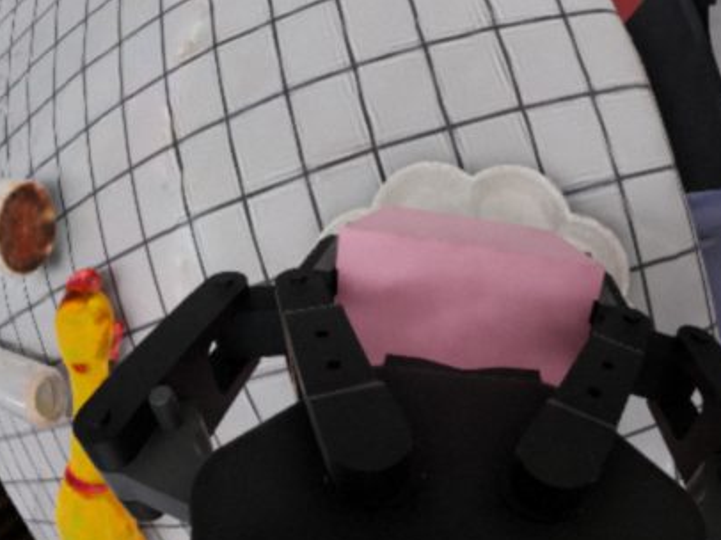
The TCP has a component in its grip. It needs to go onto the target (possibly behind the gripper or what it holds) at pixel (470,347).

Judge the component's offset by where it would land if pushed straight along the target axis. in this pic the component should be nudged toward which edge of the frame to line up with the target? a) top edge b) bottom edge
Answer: b
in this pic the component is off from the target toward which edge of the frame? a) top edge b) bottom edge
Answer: a
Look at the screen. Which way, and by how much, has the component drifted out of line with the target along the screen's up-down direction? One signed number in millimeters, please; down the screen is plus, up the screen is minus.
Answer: -27 mm
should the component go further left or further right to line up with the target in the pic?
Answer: further right
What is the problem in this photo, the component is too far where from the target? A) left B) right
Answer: A
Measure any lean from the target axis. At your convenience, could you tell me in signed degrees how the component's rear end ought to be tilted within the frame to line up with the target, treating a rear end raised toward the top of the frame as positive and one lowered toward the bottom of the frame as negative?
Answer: +7°
